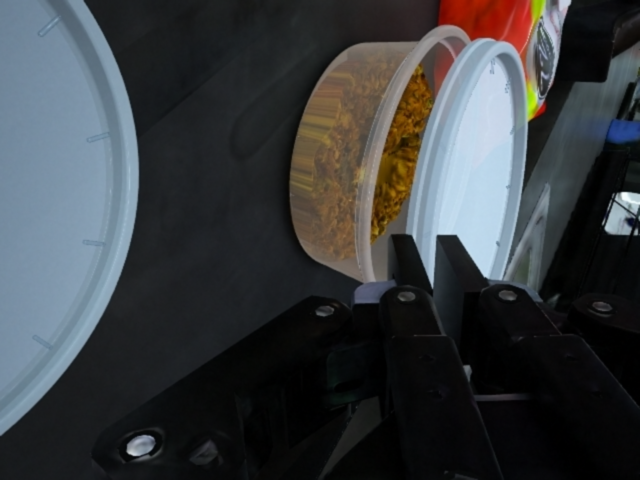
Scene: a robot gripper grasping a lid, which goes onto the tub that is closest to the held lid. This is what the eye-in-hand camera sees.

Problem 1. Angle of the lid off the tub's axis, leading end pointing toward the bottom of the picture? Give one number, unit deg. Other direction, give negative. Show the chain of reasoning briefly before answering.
Leading end at (467, 204)
10 mm back along its center line: (493, 208)
If it were straight, that would be at (492, 210)
The difference has a component of 2.4 px toward the top of the picture
At about 2.7 px/mm, that's 2.4 / 2.7 = 0.9 mm
Its back end leans asin(0.9 / 10) = 5° that way, so its leading end points toward the bottom of the picture
Answer: 5
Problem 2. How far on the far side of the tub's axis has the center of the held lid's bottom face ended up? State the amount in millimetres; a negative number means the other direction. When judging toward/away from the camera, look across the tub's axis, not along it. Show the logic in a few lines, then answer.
Leading end at (467, 204), tub at (432, 176)
Gap along the axis ≈ 20.8 mm
Pushed straight on, it lands at (416, 192)
Its miss has a component of 11.1 px nearer to the camera
Scale that way ≈ 0.82 px/mm
Offset = 11.1 / 0.82 = 13.5 mm
Answer: -13.5
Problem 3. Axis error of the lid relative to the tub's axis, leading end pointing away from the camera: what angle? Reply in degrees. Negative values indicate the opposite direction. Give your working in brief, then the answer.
Leading end at (467, 204)
10 mm back along its center line: (493, 208)
If it were straight, that would be at (492, 210)
The difference has a component of 0.1 px nearer to the camera
At about 0.59 px/mm, that's 0.1 / 0.59 = 0.2 mm
Its back end leans asin(0.2 / 10) = 1° that way, so its leading end points further from the camera
Answer: 1
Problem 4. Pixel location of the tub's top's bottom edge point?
(398, 308)
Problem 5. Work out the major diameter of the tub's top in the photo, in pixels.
290
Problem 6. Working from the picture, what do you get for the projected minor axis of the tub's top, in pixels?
95
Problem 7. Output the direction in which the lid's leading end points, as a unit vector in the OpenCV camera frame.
[-0.85, -0.18, 0.49]
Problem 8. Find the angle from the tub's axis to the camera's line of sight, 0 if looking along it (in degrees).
71
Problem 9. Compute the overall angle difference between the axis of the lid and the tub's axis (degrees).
5
